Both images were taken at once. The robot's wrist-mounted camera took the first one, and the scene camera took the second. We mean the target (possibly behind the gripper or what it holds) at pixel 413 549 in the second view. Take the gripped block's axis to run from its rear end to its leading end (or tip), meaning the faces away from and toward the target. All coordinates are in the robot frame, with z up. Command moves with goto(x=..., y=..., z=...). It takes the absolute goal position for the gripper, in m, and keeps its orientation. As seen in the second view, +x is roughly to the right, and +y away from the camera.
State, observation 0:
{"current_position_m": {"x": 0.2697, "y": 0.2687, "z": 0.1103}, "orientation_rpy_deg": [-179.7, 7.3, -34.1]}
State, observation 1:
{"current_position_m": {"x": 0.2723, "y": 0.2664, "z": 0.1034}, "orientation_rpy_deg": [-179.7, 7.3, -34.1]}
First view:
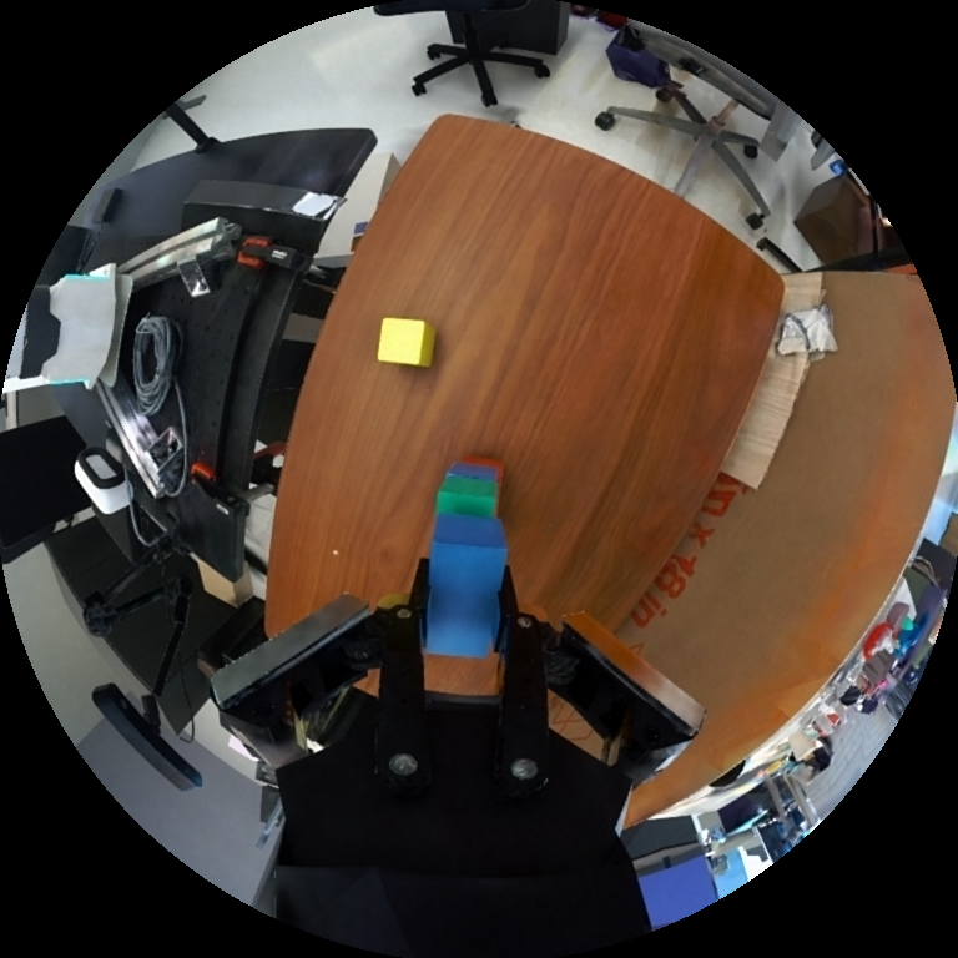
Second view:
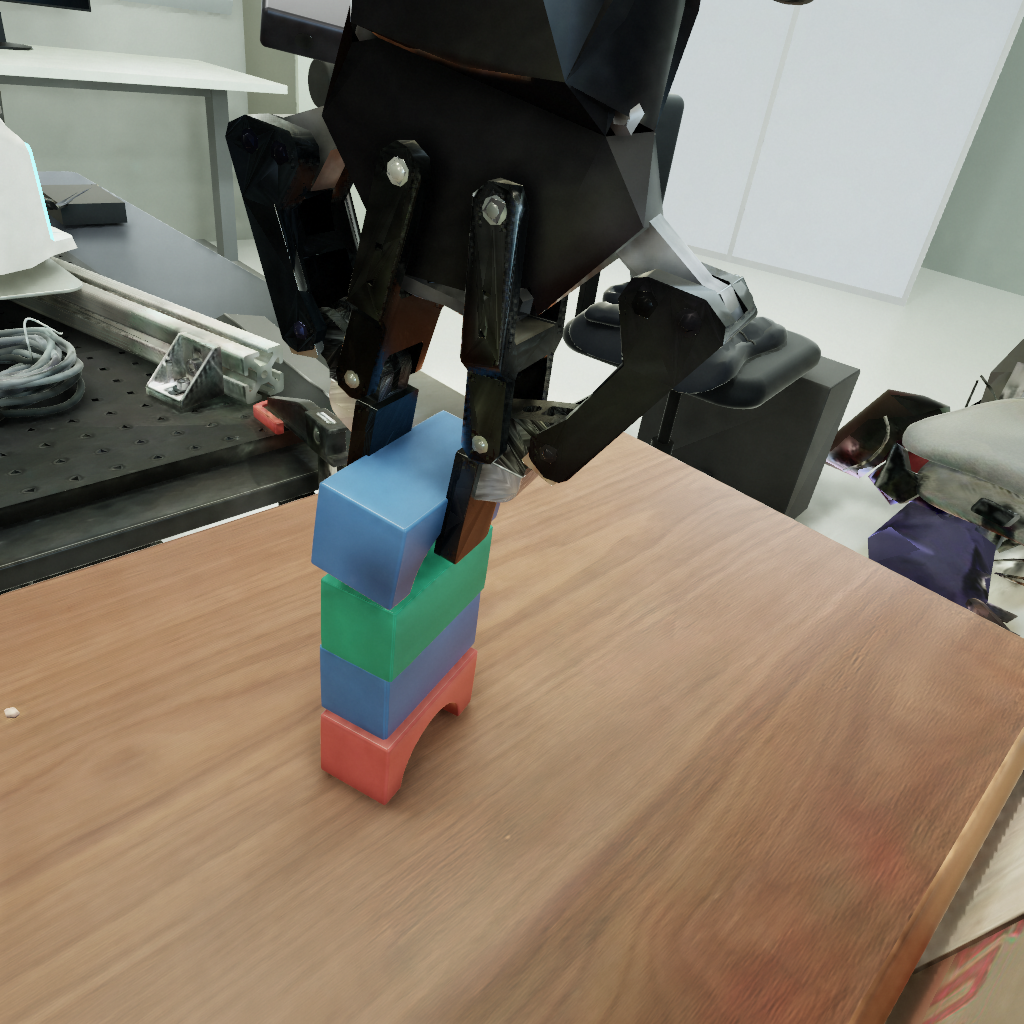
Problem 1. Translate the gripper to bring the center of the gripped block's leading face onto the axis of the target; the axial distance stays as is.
goto(x=0.2735, y=0.2731, z=0.1034)
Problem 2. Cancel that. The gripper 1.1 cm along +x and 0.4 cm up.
goto(x=0.2833, y=0.2664, z=0.1074)
